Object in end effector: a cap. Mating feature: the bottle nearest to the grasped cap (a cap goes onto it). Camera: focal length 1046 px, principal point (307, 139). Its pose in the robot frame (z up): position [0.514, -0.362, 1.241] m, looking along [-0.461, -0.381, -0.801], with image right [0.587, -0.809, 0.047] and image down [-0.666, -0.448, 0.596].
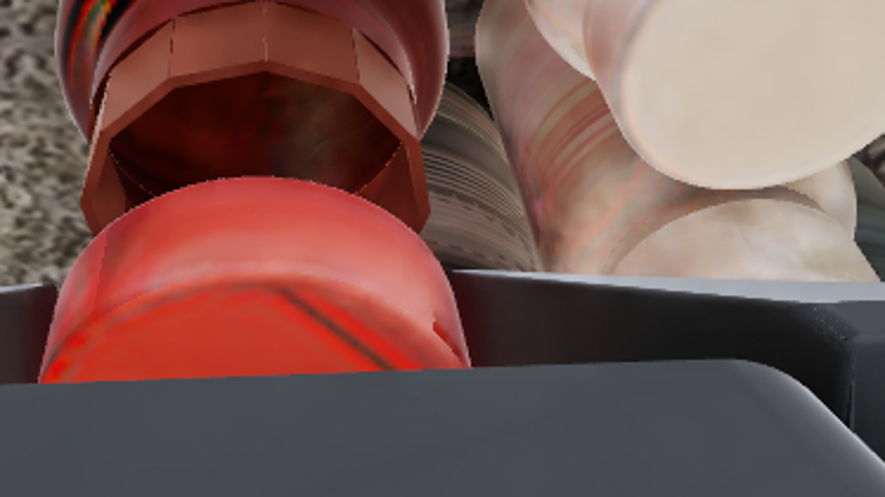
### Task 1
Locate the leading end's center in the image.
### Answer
(257, 335)
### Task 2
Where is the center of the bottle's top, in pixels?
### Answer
(257, 208)
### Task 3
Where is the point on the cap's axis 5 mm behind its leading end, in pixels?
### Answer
(257, 366)
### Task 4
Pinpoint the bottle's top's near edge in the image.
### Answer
(255, 62)
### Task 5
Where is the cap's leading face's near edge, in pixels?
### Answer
(255, 170)
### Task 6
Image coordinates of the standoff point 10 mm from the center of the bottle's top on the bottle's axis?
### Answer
(258, 267)
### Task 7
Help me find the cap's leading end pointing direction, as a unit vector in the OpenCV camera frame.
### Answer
[-0.05, -0.55, 0.83]
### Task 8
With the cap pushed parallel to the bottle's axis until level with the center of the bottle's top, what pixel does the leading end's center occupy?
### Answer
(256, 279)
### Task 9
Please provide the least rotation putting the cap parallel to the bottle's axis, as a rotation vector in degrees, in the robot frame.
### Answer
[2, -3, 0]
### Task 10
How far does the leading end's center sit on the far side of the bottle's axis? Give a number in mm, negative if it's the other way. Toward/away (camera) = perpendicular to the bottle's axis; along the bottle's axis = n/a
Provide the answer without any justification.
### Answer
+11
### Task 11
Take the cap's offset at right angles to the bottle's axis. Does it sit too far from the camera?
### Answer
Yes.
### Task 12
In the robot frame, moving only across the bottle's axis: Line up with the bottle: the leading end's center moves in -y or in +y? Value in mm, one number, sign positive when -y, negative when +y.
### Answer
-6
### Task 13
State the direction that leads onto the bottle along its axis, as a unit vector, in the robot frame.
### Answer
[0.00, 0.00, -1.00]
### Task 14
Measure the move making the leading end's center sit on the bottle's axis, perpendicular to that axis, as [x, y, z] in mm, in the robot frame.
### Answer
[9.5, 6.4, 0.0]
